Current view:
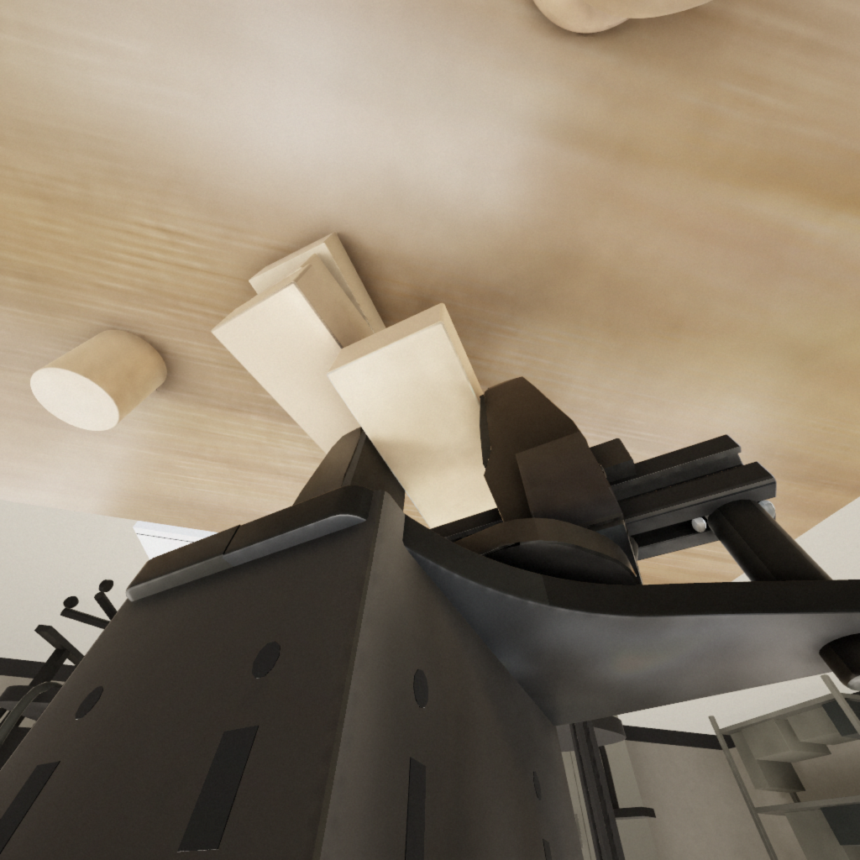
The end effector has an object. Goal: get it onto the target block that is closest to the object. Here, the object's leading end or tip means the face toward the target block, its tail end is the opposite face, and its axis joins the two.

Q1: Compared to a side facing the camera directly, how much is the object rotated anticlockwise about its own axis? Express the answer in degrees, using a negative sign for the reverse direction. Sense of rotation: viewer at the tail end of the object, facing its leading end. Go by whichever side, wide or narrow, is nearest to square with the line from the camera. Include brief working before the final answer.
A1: Across its leading end, its midline runs from (393, 434) to (486, 400)
Square to the camera, that would run from (387, 416) to (489, 420)
So it's rolled about 26° anticlockwise
Answer: 26

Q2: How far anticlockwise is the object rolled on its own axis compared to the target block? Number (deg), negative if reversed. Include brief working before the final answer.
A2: Across its leading end, its midline runs from (393, 434) to (486, 400)
Matched to the target block, that would run from (394, 436) to (486, 399)
So it's rolled about 2° clockwise
Answer: -2

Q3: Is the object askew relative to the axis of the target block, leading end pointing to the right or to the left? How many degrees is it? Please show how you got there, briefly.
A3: Leading end at (438, 418)
10 mm back along its center line: (437, 438)
If it were straight, that would be at (437, 441)
The difference has a component of 1.0 px to the left
At about 3.64 px/mm, that's 1.0 / 3.64 = 0.3 mm
Its tail end leans asin(0.3 / 10) = 2° that way, so its leading end points to the right
Answer: 2° right

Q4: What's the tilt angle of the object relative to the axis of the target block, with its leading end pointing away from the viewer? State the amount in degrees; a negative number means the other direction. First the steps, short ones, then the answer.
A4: If it were straight, the object would be seen about 38° from end-on
It's seen about 33° from end-on
Its tail end leans 38 - 33 = 5° toward the viewer, so its leading end points away from the viewer
Answer: 5
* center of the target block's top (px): (322, 394)
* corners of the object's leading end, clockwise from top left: (339, 349), (443, 301), (519, 474), (435, 500)
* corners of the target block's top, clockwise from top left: (209, 331), (295, 280), (413, 444), (340, 470)
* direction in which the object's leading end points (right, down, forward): [0.04, -0.57, 0.82]
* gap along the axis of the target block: 6.0 mm
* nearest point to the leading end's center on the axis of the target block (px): (316, 405)
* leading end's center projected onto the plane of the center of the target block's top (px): (438, 406)
